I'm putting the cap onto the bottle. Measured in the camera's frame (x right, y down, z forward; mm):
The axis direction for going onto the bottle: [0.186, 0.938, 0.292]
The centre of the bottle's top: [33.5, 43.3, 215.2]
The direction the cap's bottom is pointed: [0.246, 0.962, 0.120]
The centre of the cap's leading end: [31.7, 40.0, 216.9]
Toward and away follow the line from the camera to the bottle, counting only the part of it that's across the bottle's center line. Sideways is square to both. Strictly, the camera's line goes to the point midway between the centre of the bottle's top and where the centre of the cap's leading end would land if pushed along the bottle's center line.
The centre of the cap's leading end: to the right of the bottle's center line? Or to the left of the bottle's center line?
left
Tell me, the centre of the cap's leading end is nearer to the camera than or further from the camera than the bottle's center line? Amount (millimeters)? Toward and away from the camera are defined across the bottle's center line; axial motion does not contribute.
3 mm further
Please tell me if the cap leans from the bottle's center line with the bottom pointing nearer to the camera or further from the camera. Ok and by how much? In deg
10° nearer
